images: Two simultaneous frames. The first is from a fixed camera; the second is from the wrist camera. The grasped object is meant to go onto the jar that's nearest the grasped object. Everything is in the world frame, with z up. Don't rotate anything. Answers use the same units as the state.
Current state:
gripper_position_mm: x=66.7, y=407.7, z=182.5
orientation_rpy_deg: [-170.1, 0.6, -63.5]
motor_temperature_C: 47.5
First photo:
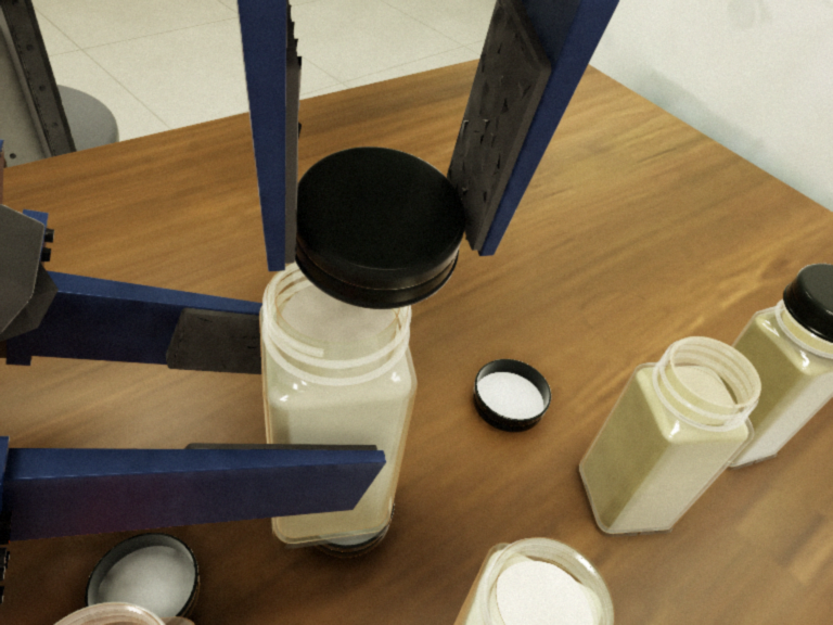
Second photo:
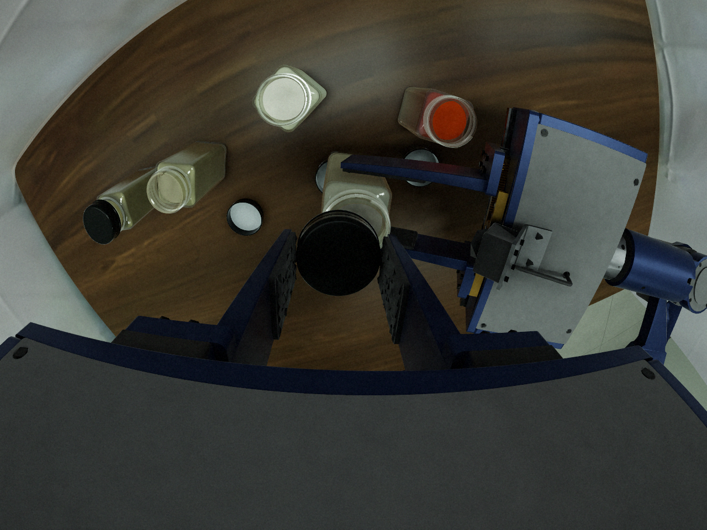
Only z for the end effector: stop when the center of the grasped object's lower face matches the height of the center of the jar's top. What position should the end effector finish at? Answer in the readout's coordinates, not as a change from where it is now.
x=66.7, y=407.7, z=169.7
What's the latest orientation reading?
[-170.1, 0.6, -63.5]
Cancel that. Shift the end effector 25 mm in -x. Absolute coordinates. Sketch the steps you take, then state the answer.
Now at x=66.7, y=407.7, z=182.5
Move by x=-25.0, y=0.0, z=0.0
x: 66.7 - 25.0 = 41.7
y: 407.7 + 0.0 = 407.7
z: 182.5 + 0.0 = 182.5
Final answer: x=41.7, y=407.7, z=182.5
